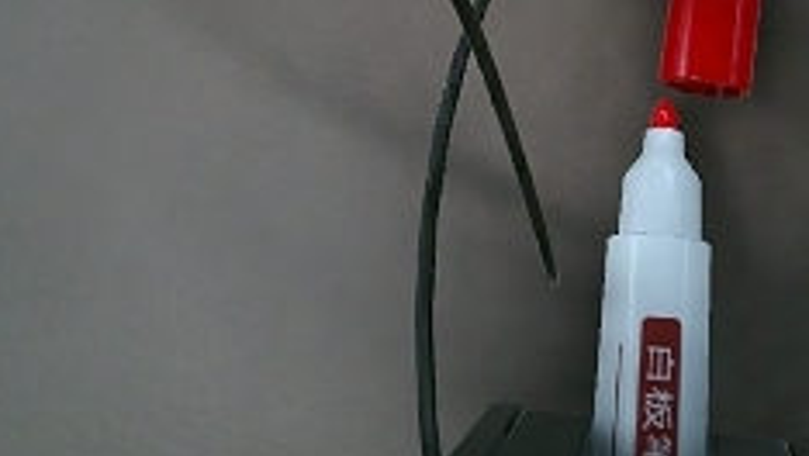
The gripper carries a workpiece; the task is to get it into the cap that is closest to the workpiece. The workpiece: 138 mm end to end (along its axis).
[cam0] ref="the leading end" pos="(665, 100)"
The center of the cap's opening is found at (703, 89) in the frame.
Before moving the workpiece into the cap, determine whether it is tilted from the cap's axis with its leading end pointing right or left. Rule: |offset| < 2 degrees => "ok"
left
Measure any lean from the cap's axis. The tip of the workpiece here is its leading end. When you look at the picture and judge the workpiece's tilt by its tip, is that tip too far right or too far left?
The tip is too far left.
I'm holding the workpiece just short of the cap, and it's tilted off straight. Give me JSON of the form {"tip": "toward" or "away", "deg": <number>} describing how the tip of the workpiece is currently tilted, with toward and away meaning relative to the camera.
{"tip": "away", "deg": 11}
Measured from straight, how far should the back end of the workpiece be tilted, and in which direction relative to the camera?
11°, away from the camera
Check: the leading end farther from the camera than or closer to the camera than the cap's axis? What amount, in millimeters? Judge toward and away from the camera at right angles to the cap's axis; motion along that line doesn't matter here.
Hard to tell from this view: probably between 9.0 mm closer and 7.0 mm farther. A closer look or another angle would help.
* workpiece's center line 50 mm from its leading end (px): (650, 422)
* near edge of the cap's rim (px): (705, 82)
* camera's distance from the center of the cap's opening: 13.1 cm
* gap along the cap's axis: 3.6 mm
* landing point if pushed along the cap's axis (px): (668, 80)
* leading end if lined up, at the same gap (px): (701, 108)
